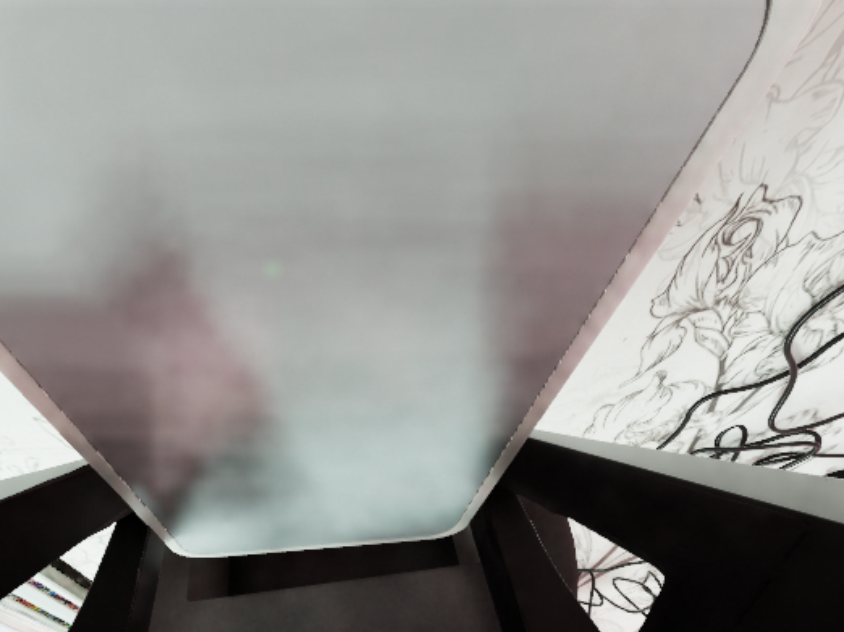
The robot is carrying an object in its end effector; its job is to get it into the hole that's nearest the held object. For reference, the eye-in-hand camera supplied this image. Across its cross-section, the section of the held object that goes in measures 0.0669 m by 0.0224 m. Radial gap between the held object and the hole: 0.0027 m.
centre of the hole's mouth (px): [326, 531]
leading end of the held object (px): [318, 507]
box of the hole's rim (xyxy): [186, 466, 482, 602]
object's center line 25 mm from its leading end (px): [314, 457]
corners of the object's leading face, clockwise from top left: [198, 478], [430, 459], [447, 538], [193, 560]
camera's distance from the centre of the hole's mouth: 12.0 cm
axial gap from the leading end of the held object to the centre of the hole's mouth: 8 mm
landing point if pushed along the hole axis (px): [323, 522]
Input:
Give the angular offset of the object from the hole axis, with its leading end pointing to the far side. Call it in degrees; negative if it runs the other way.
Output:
9
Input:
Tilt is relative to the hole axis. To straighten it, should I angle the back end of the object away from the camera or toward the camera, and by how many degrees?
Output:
Away from the camera, 9 degrees
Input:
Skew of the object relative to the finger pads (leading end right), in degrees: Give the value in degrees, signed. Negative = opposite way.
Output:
1
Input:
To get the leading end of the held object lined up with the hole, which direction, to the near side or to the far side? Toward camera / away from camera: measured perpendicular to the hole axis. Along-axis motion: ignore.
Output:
near side
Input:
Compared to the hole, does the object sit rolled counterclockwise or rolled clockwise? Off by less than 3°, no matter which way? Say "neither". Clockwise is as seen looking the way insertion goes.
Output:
neither
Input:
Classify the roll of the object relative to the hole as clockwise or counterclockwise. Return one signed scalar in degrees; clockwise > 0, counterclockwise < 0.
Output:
0
